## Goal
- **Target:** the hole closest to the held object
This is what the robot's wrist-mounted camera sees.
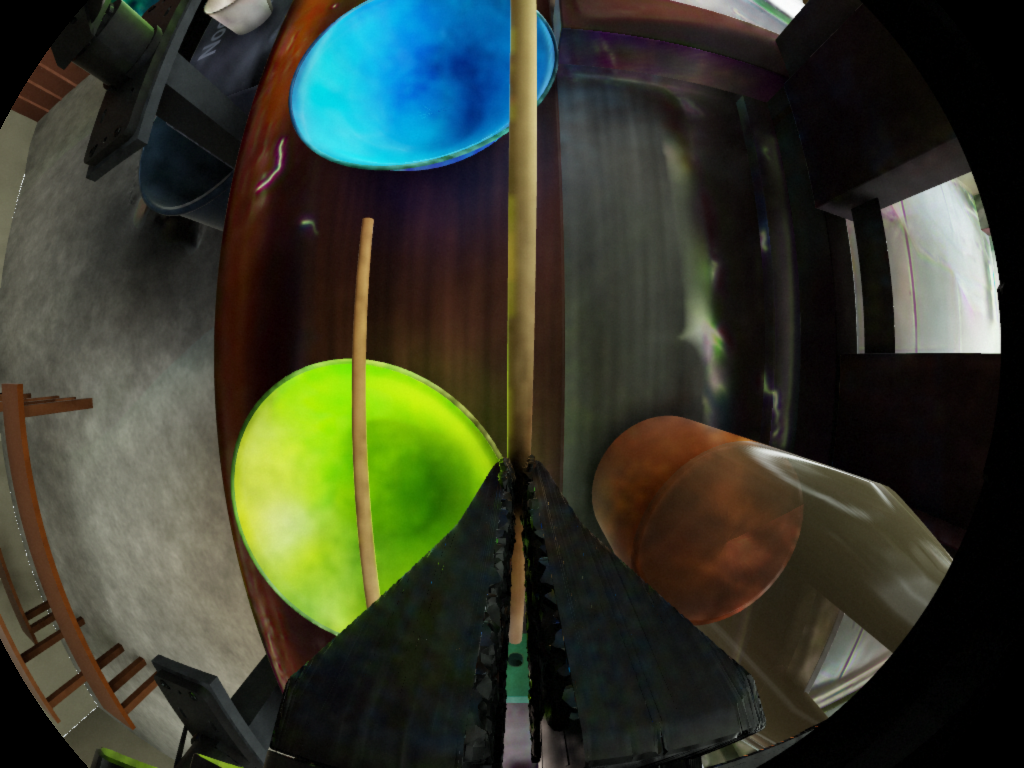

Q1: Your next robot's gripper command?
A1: Move the held object 3.9 mm toward the viewer. Then guide it straight in.
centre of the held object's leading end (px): (515, 638)
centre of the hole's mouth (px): (515, 659)
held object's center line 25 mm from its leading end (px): (515, 616)
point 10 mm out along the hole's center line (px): (515, 653)
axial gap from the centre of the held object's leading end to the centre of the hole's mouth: 21.1 mm
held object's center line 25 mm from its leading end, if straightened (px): (515, 616)
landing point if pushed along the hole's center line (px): (514, 652)
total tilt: 0°
